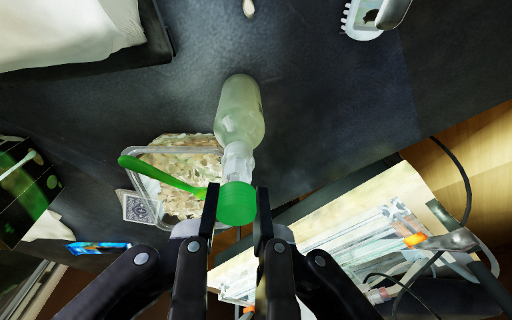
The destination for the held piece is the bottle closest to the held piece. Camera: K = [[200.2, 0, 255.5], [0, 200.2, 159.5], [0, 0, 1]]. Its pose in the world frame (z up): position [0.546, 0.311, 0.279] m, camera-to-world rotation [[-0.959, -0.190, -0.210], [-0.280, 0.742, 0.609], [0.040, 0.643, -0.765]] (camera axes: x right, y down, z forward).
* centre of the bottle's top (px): [237, 180]
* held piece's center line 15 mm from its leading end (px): [236, 212]
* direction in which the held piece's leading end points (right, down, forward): [-0.05, -0.67, 0.74]
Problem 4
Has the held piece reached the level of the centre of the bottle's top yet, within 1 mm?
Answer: no
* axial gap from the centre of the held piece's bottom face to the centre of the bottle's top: 0.87 cm
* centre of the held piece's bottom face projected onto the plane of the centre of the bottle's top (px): [237, 182]
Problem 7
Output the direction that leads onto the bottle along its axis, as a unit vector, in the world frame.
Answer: [0.00, 0.00, -1.00]
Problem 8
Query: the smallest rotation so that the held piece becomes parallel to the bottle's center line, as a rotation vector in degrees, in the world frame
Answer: [2, 1, 0]
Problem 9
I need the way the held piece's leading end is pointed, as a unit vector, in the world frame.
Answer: [0.02, -0.03, -1.00]
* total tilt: 2.1°
